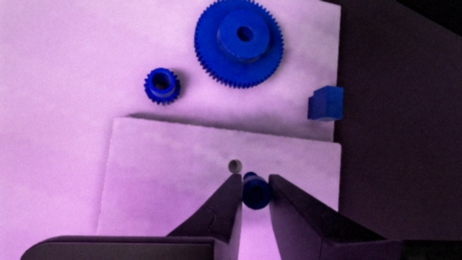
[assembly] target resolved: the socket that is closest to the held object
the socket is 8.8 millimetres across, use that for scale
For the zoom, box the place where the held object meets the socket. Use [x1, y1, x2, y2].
[210, 130, 310, 230]
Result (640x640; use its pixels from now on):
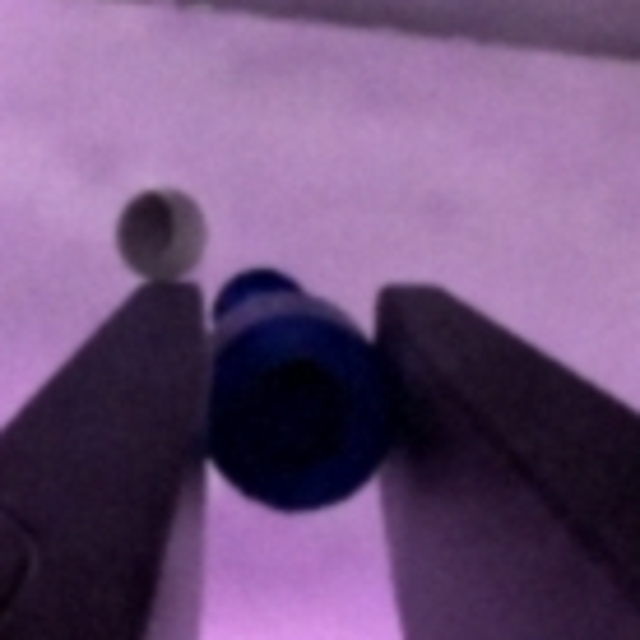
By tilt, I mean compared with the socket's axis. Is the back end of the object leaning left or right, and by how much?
Left, 12°
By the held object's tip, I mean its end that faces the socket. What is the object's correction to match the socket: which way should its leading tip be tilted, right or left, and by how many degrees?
Left, 12 degrees
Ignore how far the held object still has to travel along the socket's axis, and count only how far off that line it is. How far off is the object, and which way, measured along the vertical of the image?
5.1 mm toward the bottom
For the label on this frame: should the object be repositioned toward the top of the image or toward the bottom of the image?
Top
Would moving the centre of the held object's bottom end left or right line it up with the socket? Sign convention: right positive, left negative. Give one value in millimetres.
-1.7
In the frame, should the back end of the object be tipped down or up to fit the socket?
up
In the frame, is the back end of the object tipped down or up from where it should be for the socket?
down
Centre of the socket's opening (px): [162, 234]
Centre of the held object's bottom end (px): [260, 317]
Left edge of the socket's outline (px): [117, 234]
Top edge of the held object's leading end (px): [260, 266]
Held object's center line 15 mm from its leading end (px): [276, 361]
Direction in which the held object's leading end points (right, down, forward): [0.00, -0.01, 1.00]
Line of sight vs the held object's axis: 13°
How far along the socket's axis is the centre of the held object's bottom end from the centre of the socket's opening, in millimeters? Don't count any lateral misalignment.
Can't tell exactly from nearly end-on: roughly 20 to 36 mm. A side view would settle it.
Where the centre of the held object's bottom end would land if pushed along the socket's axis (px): [179, 286]
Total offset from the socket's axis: 5.4 mm
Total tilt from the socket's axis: 14°
